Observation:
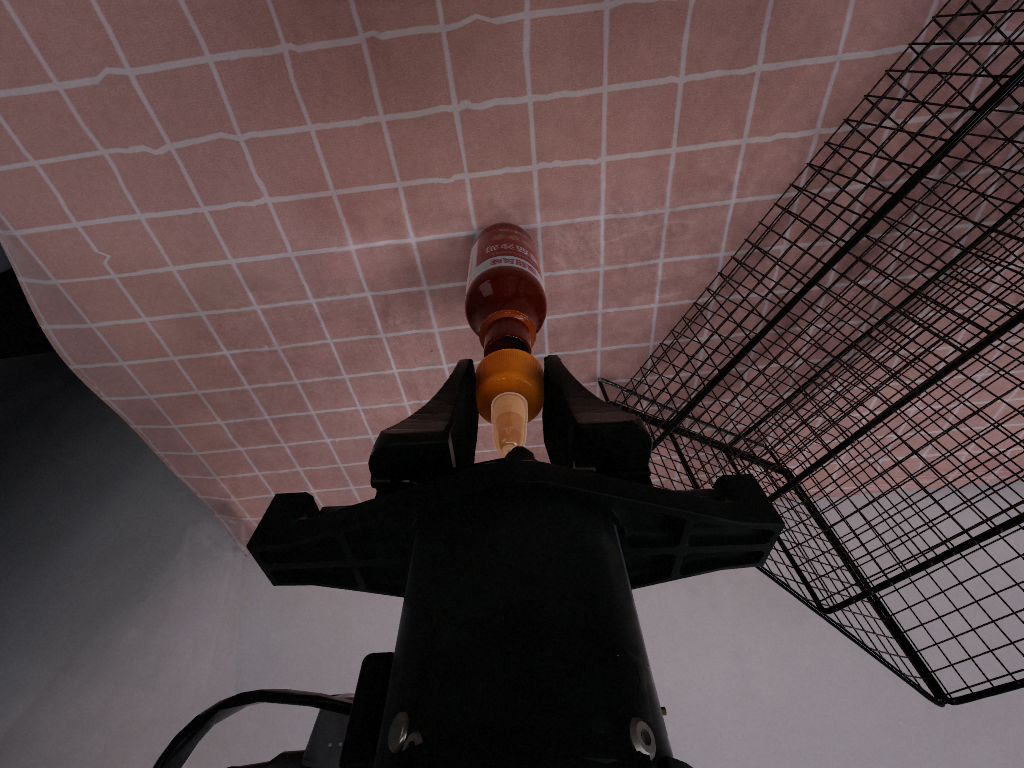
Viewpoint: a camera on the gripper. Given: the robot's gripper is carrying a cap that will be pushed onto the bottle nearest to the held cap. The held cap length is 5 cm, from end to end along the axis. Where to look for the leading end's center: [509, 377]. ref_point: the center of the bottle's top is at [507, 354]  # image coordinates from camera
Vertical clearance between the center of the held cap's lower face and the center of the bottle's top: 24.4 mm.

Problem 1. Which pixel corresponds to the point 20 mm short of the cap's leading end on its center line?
[510, 404]

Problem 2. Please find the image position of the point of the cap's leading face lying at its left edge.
[474, 379]

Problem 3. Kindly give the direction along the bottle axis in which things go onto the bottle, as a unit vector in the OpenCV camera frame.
[-0.03, -0.61, 0.79]

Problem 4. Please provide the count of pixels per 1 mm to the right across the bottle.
1.9

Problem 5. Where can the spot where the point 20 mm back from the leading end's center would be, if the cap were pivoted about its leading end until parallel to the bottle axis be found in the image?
[510, 405]

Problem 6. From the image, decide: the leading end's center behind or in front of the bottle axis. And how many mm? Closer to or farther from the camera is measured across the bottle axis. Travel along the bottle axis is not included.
2.8 mm in front

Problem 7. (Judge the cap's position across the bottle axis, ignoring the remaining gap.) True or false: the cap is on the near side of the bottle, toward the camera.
True

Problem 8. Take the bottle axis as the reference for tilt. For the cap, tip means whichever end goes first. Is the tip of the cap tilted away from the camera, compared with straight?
Yes

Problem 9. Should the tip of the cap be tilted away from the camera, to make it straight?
No
